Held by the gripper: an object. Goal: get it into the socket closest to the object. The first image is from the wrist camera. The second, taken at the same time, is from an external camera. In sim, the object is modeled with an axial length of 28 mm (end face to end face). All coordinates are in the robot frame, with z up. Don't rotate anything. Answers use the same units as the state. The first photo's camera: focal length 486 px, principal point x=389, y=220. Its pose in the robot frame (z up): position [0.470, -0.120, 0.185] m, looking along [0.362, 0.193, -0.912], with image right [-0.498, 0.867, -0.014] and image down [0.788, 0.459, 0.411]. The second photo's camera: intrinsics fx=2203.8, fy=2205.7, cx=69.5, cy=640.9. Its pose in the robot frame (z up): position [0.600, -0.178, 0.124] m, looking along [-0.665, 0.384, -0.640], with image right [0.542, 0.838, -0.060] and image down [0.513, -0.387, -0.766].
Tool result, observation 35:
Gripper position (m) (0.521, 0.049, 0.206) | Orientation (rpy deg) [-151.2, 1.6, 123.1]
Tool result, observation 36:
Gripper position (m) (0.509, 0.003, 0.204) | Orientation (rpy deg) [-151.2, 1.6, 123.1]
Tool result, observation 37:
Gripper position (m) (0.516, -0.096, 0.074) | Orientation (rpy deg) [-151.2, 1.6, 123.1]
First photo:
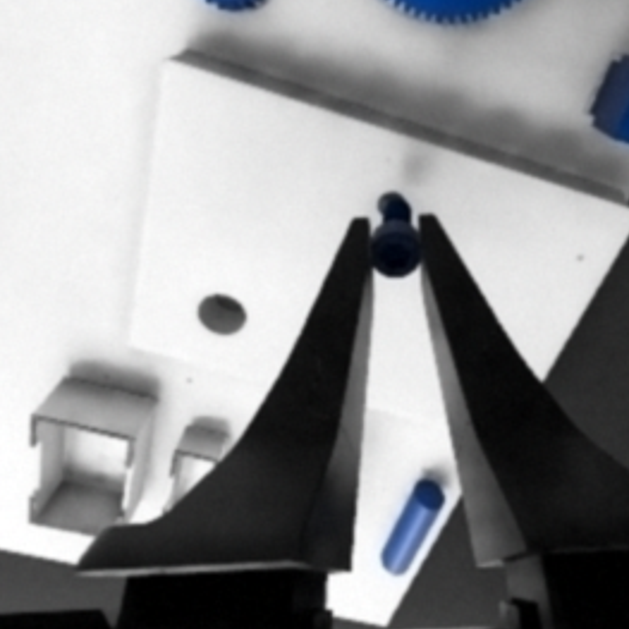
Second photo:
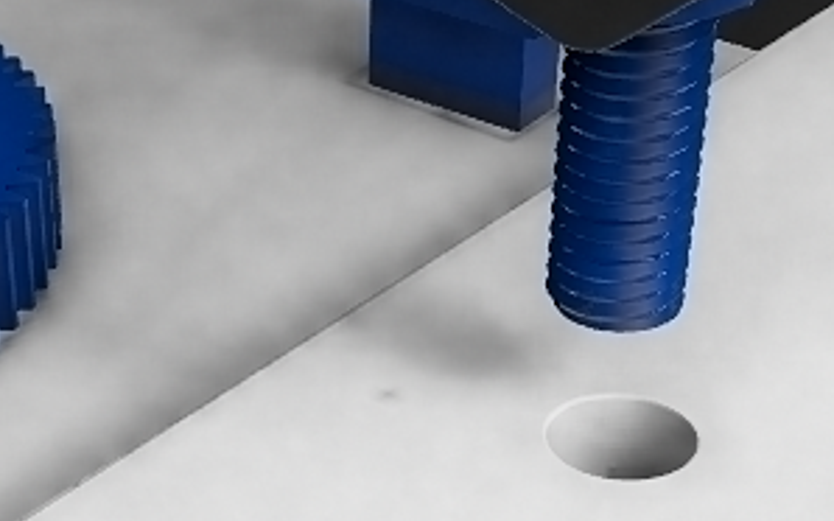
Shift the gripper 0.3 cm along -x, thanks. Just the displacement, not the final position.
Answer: (-0.003, 0.000, 0.000)

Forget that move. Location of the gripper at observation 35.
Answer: (0.521, 0.049, 0.206)

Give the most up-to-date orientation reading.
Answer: [-151.2, 1.6, 123.1]

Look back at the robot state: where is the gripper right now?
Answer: (0.516, -0.096, 0.074)
